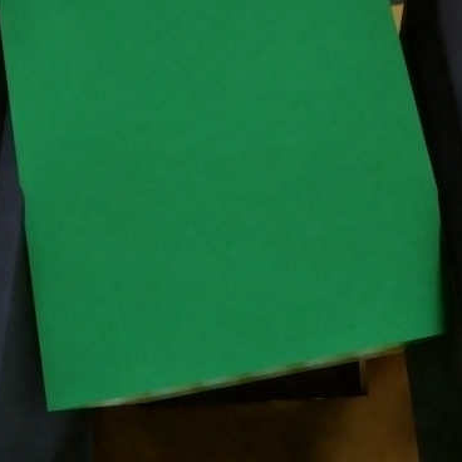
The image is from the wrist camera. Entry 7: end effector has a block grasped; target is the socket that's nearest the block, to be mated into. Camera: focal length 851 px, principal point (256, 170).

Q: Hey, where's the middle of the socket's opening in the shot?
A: (234, 232)
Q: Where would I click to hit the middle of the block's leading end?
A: (238, 199)
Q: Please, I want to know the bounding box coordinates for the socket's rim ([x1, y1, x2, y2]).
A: [115, 69, 368, 409]
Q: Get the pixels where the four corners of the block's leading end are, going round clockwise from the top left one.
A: (94, 60), (320, 16), (397, 353), (146, 402)
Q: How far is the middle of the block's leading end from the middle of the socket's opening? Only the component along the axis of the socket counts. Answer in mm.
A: Can't tell exactly when looking along the axis: roughly 10 to 22 mm. A side view would settle it.
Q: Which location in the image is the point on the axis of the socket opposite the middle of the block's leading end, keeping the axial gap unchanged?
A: (221, 199)
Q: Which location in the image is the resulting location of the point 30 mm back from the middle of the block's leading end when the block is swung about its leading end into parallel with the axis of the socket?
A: (207, 108)
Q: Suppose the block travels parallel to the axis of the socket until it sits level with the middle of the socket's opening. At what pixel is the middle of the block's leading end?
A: (249, 231)
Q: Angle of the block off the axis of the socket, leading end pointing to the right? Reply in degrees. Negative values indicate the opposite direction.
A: -1
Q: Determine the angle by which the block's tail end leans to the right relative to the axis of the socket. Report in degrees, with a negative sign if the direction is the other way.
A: +1
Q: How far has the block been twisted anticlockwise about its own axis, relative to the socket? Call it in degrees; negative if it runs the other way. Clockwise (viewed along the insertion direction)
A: +8
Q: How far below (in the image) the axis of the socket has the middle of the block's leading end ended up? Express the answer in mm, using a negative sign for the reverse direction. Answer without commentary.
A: 0.0
